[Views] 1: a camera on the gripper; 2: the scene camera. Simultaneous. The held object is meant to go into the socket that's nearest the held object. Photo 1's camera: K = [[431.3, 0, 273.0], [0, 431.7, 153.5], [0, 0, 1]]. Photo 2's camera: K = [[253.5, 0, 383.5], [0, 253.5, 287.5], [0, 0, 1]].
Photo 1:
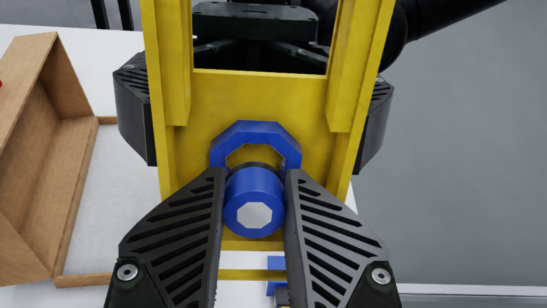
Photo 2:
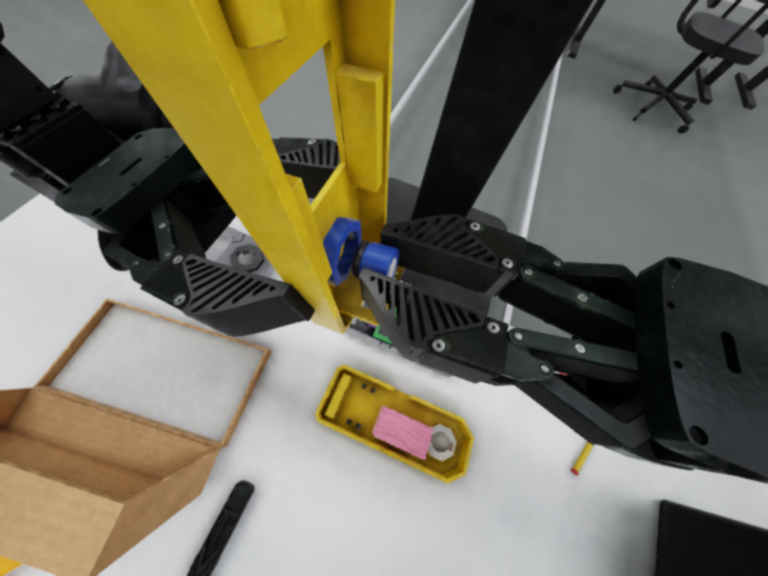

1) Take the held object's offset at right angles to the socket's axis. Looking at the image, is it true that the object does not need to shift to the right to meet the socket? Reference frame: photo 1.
No

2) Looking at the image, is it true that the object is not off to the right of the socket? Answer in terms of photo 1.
Yes

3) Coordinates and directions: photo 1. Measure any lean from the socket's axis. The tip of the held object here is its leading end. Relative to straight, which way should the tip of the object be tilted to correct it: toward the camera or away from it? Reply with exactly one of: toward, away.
toward

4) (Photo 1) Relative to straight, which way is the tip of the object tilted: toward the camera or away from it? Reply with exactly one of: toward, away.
away

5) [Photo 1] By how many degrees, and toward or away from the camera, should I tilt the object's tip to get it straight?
4 degrees, toward the camera.
